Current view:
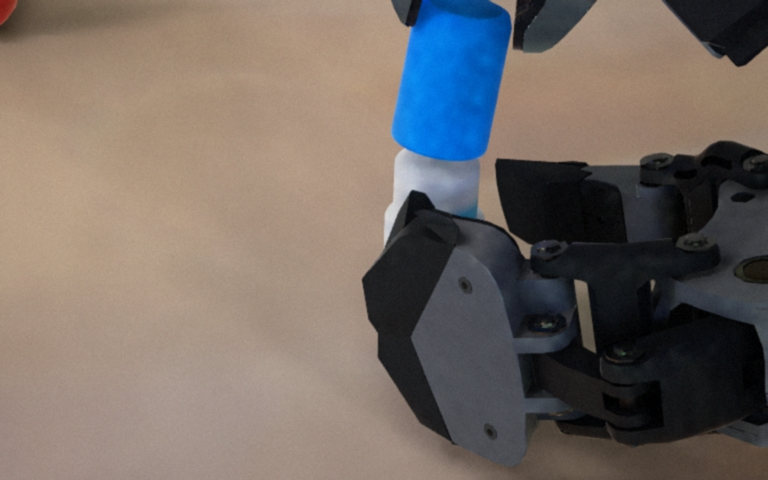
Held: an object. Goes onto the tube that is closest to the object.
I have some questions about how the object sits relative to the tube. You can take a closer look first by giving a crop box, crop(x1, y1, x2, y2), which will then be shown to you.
crop(290, 0, 590, 300)
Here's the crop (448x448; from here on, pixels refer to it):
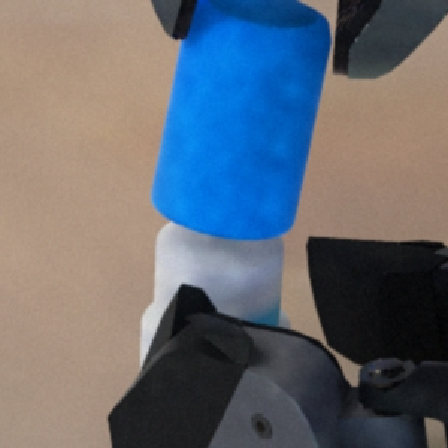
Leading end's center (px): (222, 209)
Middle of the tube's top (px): (220, 239)
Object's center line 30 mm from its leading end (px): (255, 42)
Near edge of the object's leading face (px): (222, 238)
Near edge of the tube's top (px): (218, 273)
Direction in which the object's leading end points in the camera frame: [-0.17, 0.88, 0.44]
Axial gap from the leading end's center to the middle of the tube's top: 6.0 mm
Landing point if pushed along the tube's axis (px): (220, 239)
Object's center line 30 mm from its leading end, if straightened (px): (230, 50)
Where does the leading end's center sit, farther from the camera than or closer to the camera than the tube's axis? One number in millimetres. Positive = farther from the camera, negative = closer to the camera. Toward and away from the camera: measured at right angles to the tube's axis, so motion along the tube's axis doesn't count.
-0.2
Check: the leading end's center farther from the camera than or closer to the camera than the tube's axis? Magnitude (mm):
Closer, 0.2 mm
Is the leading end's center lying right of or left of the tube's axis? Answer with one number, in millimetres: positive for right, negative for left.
0.1
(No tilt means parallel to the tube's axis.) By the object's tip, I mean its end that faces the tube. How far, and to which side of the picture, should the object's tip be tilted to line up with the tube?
8° to the right
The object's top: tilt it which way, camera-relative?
Toward the camera.
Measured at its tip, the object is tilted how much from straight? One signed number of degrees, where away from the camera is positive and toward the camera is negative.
-8°
